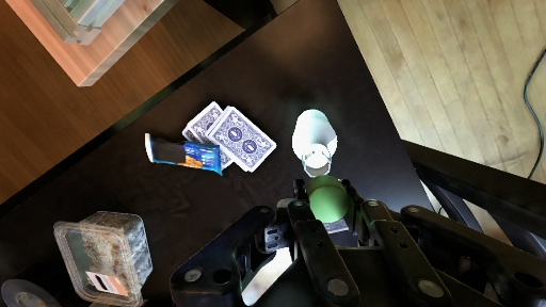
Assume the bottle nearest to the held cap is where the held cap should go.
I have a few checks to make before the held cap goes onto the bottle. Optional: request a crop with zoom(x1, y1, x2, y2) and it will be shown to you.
zoom(270, 120, 380, 230)
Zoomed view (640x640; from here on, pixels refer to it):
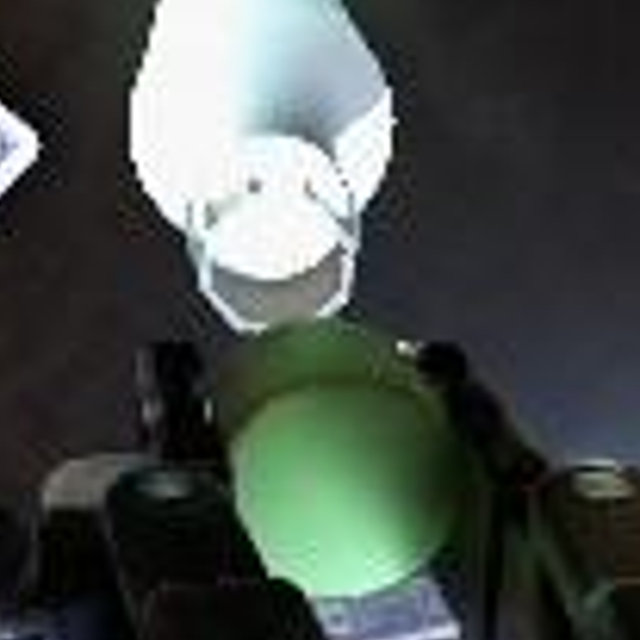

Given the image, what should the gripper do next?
Tilt the held cap's tail end 7 degrees to the left, pivoting on its leading end. Move the held cap 1.7 mm to the left and 7.5 mm nearer to the camera. Then push it straight on.

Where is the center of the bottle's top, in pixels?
(276,266)

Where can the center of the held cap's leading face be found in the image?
(311,424)

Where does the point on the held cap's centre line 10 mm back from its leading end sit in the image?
(327,465)

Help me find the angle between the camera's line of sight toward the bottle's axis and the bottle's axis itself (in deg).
23 degrees

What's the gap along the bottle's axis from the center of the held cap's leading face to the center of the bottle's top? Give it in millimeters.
31.6 mm

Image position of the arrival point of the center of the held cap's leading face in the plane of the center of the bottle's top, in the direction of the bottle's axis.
(295,313)
